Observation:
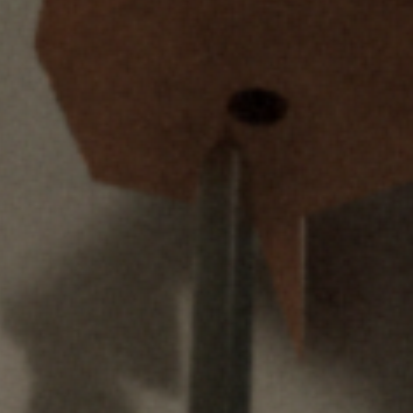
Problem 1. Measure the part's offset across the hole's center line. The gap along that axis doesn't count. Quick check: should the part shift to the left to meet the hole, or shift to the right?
It should shift to the right.
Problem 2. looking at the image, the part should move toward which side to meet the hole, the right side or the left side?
the right side
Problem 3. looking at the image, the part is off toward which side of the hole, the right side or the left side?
the left side
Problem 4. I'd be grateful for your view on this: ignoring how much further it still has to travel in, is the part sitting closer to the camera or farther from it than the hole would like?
closer
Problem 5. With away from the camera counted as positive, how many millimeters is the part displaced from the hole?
-2 mm
